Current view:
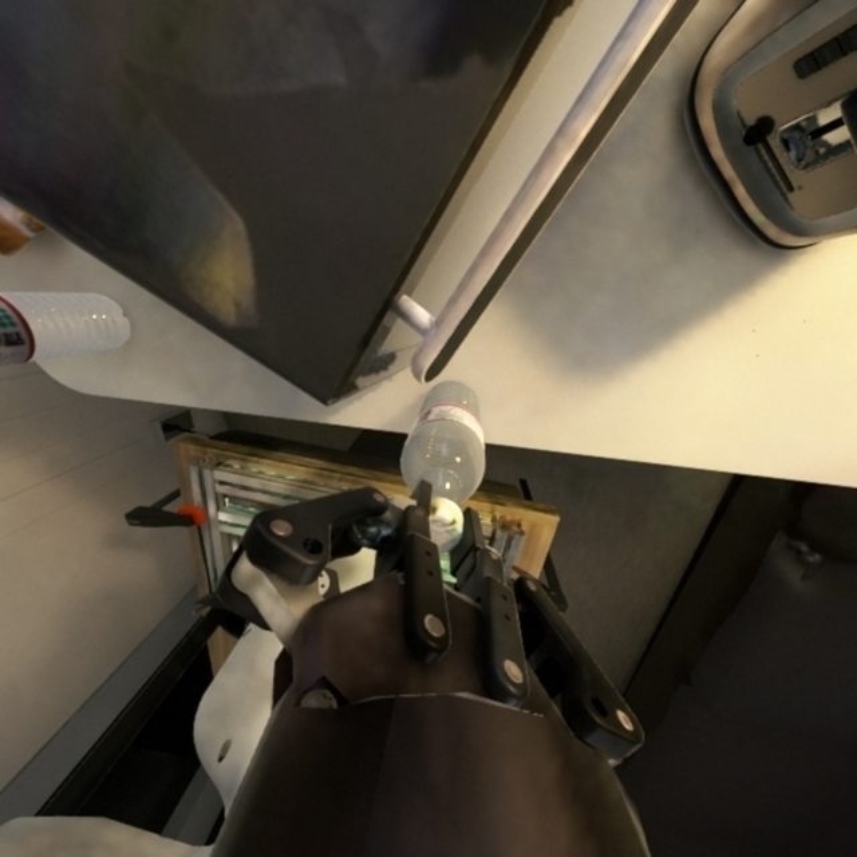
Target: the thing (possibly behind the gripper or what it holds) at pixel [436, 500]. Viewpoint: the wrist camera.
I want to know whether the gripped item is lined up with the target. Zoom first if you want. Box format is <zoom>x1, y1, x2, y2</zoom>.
<zoom>370, 440, 510, 580</zoom>
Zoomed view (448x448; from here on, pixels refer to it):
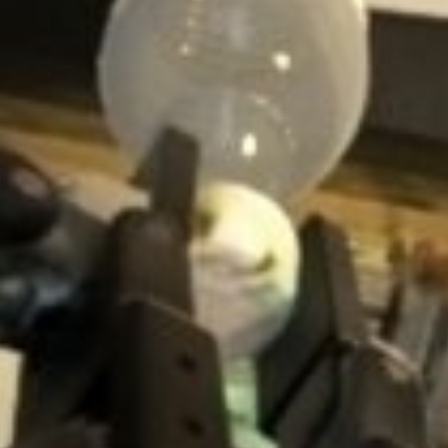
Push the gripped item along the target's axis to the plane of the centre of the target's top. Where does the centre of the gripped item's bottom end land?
(228,186)
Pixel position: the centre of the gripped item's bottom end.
(219,249)
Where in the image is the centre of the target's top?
(214,194)
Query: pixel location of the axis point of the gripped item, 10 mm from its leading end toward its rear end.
(213,286)
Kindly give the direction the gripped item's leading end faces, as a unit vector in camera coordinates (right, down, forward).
[0.13, -0.36, 0.92]
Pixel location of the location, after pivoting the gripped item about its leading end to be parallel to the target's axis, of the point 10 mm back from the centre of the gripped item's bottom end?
(214,287)
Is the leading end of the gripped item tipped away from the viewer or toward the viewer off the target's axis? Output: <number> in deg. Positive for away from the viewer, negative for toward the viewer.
1
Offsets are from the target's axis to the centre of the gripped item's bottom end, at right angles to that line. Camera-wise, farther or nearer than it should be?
Nearer
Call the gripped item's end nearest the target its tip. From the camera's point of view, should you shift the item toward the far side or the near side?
The far side
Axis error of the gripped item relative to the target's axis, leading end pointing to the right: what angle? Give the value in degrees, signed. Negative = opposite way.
1
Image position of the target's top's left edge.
(152,184)
